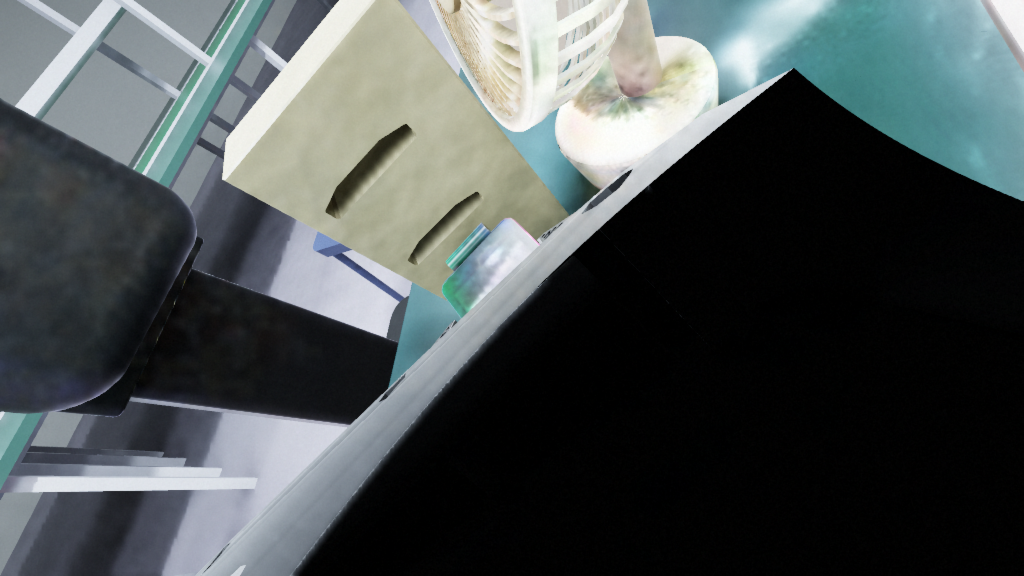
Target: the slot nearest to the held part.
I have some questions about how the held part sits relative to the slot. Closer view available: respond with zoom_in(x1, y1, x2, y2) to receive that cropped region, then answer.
zoom_in(370, 140, 550, 320)
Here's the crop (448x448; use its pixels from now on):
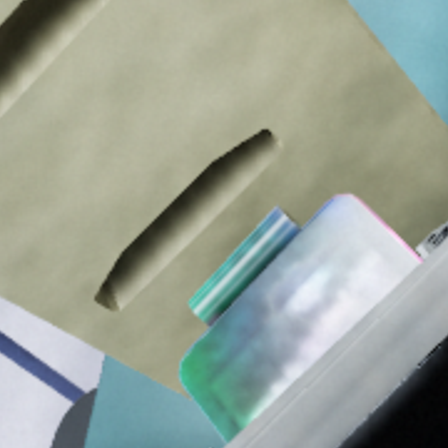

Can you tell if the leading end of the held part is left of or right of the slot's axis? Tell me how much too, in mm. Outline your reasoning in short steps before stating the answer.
Leading end at (237, 255), slot at (183, 220)
Gap along the axis ≈ 16.5 mm
Pushed straight in, it lands at (209, 210)
Its miss has a component of 26.7 px right
Scale that way ≈ 4.8 px/mm
Offset = 26.7 / 4.8 = 5.6 mm
Final answer: 5.6 mm right

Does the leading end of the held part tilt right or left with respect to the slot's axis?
Left

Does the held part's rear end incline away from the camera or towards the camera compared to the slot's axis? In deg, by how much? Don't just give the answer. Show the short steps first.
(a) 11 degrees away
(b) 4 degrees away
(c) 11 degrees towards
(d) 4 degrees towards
If it were straight, the held part would be seen about 41° from end-on
It's seen about 52° from end-on
Its rear end leans 52 - 41 = 11° away from the camera, so its leading end points towards the camera
Final answer: a
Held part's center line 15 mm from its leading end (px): (278, 303)
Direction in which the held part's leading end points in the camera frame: [-0.59, -0.66, 0.47]
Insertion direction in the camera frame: [-0.43, -0.64, 0.63]
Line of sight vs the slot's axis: 38 degrees
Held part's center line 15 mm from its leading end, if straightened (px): (265, 300)
